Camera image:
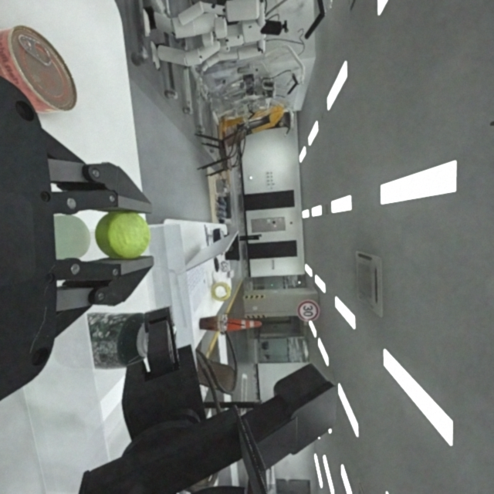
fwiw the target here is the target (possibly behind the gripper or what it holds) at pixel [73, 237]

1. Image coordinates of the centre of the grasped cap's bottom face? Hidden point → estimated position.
(119, 235)

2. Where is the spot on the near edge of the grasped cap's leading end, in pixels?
(94, 236)

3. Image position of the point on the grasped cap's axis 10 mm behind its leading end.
(129, 235)

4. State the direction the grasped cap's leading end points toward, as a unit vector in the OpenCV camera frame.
[-0.89, -0.01, 0.45]

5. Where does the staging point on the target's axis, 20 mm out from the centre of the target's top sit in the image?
(105, 234)

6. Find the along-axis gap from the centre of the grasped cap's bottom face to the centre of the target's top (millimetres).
18.2

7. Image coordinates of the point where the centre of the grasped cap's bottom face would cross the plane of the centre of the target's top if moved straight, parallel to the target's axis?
(93, 237)

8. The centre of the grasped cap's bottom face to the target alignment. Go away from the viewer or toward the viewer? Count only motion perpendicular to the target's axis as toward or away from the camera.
Toward

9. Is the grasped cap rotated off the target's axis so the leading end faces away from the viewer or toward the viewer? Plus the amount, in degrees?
22° away

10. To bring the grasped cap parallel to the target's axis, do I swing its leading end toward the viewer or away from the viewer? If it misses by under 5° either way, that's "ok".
Toward

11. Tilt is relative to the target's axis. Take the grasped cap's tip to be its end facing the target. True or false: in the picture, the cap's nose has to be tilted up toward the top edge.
False

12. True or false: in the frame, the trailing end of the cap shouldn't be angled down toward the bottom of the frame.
True

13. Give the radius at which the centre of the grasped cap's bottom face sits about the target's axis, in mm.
15.5
